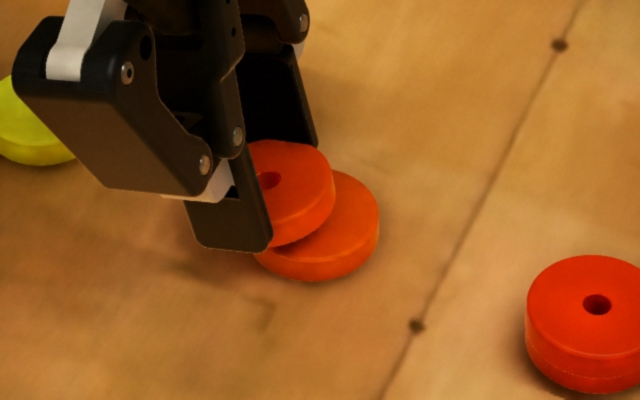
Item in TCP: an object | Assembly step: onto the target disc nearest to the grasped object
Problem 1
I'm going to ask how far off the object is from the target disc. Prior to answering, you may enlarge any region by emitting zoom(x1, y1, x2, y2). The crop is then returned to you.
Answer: zoom(90, 50, 440, 400)
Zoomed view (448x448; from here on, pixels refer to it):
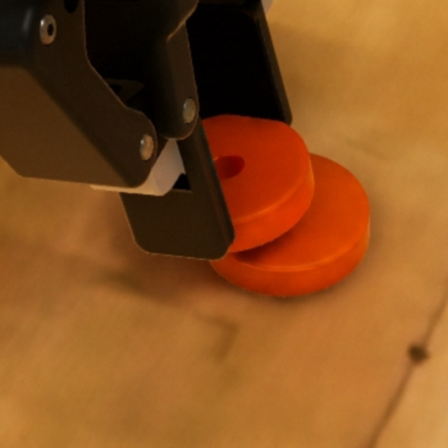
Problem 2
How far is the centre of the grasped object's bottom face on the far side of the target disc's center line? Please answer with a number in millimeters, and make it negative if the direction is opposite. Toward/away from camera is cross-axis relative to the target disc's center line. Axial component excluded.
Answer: -1.3
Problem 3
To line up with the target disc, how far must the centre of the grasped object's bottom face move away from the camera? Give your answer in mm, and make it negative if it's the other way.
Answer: 1.3
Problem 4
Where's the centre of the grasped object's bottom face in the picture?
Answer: [233, 197]
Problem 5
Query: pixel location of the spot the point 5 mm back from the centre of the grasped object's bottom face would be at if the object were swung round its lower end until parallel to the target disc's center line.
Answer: [232, 180]
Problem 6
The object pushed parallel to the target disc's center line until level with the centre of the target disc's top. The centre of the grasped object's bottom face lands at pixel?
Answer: [234, 213]
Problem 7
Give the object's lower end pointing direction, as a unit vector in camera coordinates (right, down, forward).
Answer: [0.15, 0.73, 0.67]
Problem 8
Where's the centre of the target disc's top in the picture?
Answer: [284, 207]
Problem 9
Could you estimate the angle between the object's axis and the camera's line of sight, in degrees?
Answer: 48
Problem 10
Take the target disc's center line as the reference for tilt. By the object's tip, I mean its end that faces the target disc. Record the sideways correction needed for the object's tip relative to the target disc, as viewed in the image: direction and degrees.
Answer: Left, 8°
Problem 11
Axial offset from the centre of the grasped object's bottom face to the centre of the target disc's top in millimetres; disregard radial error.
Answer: 5.0 mm
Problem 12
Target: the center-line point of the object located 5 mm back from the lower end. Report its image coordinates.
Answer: [229, 180]
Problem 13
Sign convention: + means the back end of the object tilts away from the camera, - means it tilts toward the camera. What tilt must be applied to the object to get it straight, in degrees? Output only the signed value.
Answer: -3
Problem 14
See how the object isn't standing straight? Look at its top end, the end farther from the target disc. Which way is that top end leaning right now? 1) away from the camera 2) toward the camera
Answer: 1
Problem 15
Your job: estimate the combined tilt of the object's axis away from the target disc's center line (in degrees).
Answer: 9
